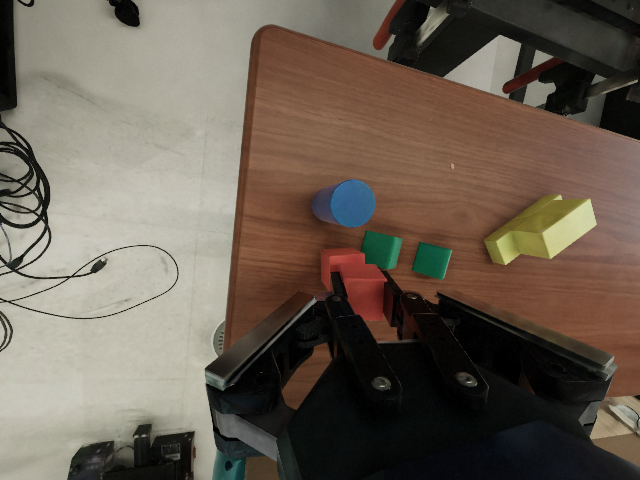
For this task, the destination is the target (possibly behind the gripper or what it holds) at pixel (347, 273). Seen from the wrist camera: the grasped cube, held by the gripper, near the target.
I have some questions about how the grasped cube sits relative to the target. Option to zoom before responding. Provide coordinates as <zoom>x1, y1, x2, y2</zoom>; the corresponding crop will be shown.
<zoom>300, 230, 400, 330</zoom>
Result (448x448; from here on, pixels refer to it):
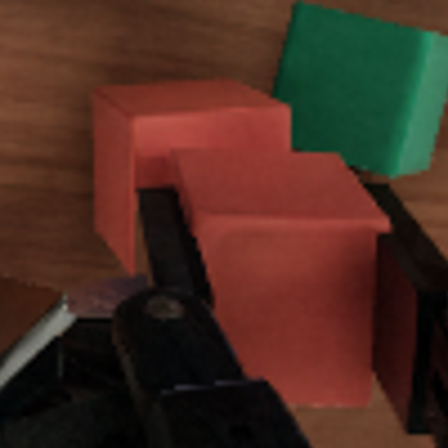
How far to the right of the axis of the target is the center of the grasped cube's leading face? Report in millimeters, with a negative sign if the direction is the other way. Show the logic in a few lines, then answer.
Leading end at (246,231), target at (213,193)
Gap along the axis ≈ 5.9 mm
Pushed straight on, it lands at (234,221)
Its miss has a component of 21.7 px to the right
Scale that way ≈ 5.4 px/mm
Offset = 21.7 / 5.4 = 4.0 mm
Answer: 4.0
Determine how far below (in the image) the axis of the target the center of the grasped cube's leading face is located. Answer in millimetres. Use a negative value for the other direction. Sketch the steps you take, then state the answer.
Leading end at (246,231), target at (213,193)
Gap along the axis ≈ 5.9 mm
Pushed straight on, it lands at (234,221)
Its miss has a component of 28.8 px toward the bottom of the picture
Scale that way ≈ 5.51 px/mm
Offset = 28.8 / 5.51 = 5.2 mm
Answer: 5.2
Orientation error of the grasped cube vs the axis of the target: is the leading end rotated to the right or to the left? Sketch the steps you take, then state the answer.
Leading end at (246,231)
20 mm back along its center line: (269,283)
If it were straight, that would be at (294,271)
The difference has a component of 23.8 px to the left
At about 6.15 px/mm, that's 23.8 / 6.15 = 3.9 mm
Its back end leans asin(3.9 / 20) = 11° that way, so its leading end points to the right
Answer: Right
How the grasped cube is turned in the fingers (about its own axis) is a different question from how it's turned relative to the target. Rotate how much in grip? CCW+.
+4°
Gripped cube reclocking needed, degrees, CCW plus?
+4°
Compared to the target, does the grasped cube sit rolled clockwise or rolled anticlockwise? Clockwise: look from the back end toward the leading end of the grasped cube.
Clockwise
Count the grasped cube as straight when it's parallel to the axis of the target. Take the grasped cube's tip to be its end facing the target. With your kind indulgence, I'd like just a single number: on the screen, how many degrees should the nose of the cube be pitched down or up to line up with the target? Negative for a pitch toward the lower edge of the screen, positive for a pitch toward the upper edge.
-5°
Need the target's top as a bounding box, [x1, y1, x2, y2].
[130, 104, 292, 284]
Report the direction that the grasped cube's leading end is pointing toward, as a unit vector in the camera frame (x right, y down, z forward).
[-0.03, -0.23, 0.97]
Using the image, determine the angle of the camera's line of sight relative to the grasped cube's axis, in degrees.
25°
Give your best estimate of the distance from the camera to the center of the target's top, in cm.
18.7 cm
